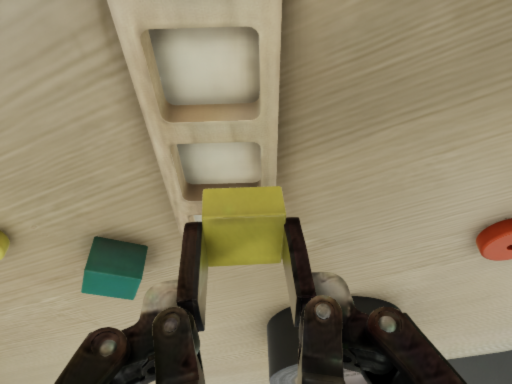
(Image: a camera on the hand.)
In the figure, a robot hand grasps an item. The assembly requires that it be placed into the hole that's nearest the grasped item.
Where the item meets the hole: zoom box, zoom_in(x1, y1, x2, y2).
zoom_in(130, 80, 350, 300)
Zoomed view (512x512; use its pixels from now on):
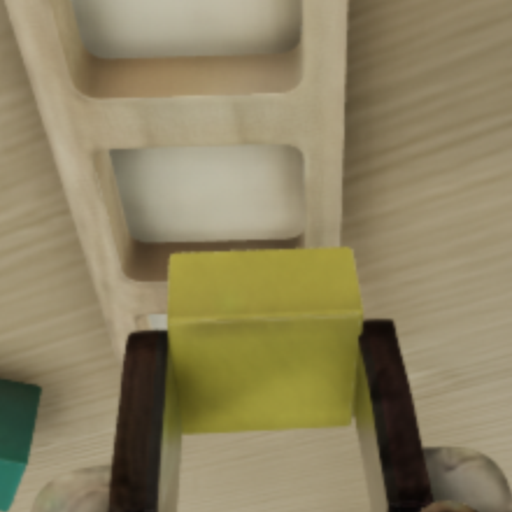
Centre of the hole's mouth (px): (207, 219)
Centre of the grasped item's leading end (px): (261, 309)
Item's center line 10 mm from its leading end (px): (264, 350)
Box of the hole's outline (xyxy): [90, 144, 306, 283]
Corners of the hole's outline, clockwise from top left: (90, 150), (305, 144), (306, 278), (124, 283)
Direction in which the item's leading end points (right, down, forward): [-0.08, -0.68, 0.73]
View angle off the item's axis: 46.3°
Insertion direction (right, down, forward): [-0.02, -0.76, 0.64]
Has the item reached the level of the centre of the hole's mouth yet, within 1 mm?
No
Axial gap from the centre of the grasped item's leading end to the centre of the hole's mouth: 22.5 mm
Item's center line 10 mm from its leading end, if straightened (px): (261, 354)
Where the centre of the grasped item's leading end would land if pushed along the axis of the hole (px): (261, 219)
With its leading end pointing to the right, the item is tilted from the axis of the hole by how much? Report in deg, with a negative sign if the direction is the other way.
-2.6
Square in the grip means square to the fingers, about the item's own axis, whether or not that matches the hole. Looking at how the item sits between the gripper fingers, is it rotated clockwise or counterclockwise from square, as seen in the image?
Clockwise
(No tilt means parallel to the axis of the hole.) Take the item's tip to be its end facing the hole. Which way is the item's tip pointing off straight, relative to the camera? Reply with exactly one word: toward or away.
away
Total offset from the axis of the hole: 10.9 mm
